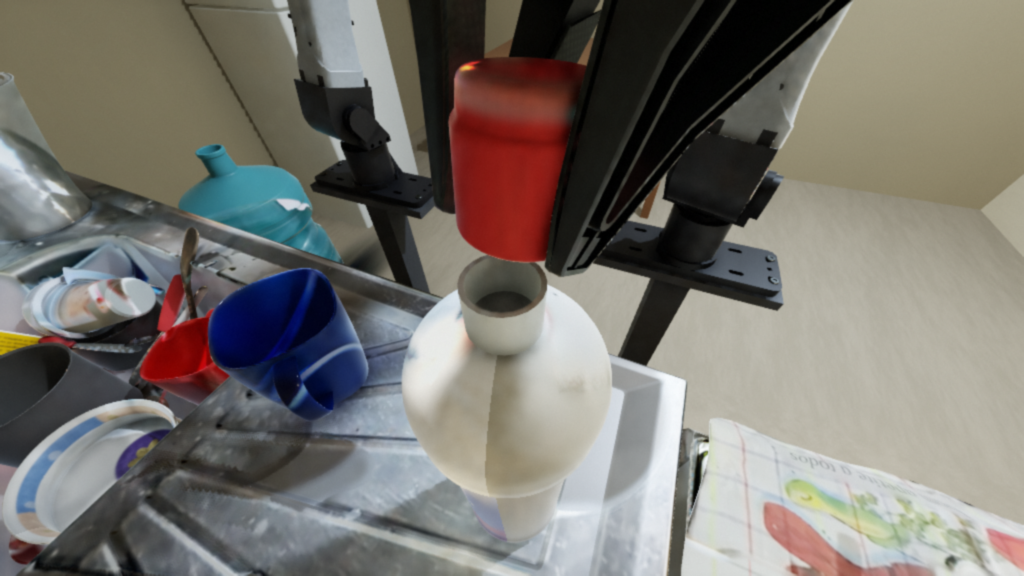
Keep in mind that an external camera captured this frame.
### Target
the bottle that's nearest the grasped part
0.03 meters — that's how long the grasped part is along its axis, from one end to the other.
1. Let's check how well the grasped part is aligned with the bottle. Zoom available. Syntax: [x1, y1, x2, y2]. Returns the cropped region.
[260, 0, 710, 450]
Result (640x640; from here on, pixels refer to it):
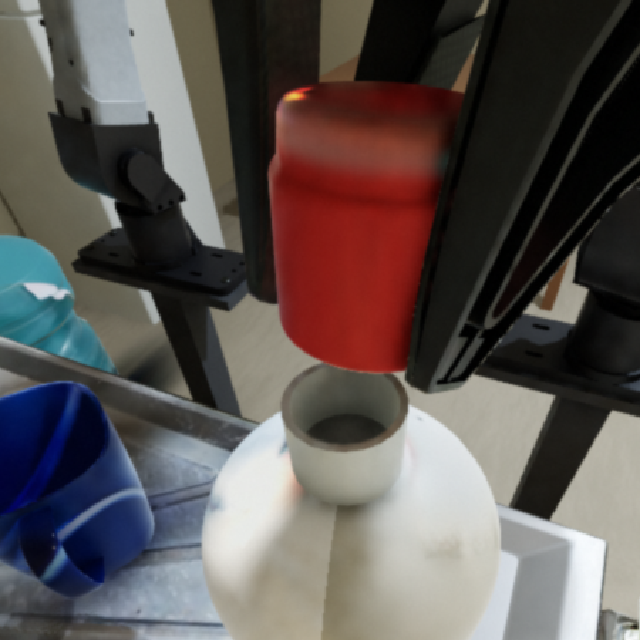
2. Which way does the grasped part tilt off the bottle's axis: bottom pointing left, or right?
Left
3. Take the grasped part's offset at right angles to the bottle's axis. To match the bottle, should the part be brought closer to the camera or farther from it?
Closer
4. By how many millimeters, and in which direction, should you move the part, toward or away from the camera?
2.6 mm toward the camera
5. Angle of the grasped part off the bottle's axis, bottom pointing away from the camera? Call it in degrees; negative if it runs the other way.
-4
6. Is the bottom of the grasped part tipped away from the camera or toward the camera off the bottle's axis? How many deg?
Toward, 4°
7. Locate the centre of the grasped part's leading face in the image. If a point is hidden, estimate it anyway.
[371, 321]
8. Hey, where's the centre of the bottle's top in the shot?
[344, 401]
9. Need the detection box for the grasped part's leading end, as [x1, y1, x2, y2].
[281, 278, 461, 379]
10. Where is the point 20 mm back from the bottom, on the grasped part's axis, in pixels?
[382, 186]
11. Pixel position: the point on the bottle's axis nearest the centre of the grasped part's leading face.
[340, 333]
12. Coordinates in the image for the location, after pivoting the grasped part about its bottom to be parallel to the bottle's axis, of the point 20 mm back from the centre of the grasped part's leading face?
[372, 190]
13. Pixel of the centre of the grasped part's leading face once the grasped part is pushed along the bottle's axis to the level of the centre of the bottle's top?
[371, 389]
